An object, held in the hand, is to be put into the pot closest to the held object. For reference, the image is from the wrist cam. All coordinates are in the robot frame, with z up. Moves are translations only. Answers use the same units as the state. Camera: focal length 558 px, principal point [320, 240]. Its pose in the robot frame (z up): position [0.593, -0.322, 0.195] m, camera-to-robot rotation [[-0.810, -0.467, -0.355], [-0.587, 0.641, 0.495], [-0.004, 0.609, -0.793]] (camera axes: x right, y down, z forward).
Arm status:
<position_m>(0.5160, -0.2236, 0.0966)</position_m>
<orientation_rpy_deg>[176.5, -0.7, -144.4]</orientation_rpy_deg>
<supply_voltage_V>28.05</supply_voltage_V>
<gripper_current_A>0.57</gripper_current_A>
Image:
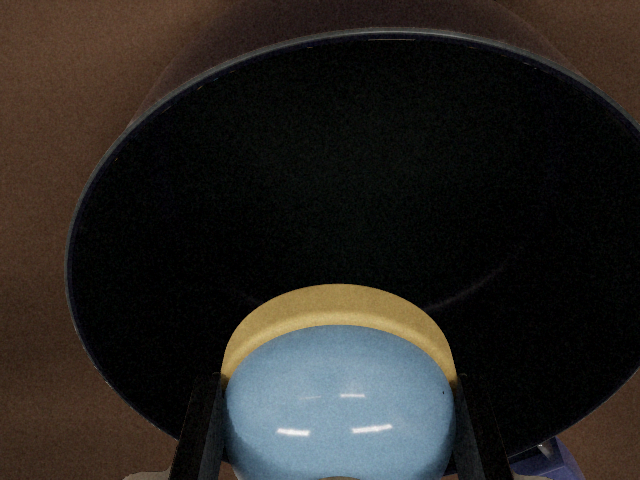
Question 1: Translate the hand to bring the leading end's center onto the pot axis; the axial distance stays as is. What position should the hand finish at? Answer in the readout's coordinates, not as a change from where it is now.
(0.5139, -0.2364, 0.0966)
